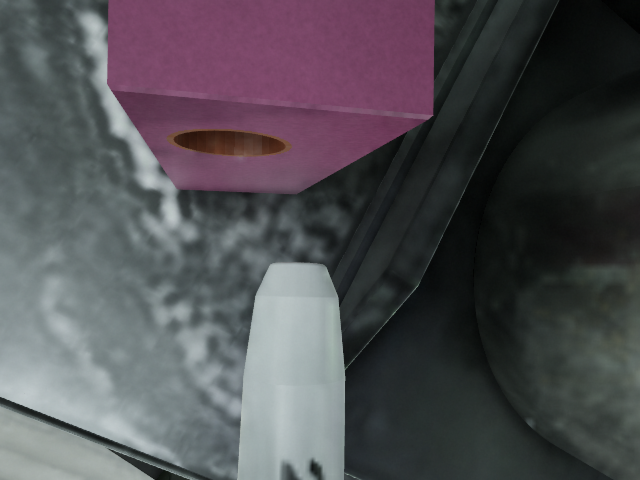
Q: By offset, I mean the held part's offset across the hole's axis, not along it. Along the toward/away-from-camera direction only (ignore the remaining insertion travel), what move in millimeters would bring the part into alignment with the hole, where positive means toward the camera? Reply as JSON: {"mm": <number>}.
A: {"mm": -4.7}

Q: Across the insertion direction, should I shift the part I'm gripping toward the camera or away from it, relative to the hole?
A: I should shift it away from the camera.

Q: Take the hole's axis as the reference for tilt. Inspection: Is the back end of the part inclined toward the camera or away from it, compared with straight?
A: The back end is inclined 6° toward the camera.

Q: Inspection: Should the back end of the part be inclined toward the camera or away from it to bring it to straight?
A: The back end should be inclined 6° away from the camera.

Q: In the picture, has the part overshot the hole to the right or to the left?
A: It has overshot to the right.
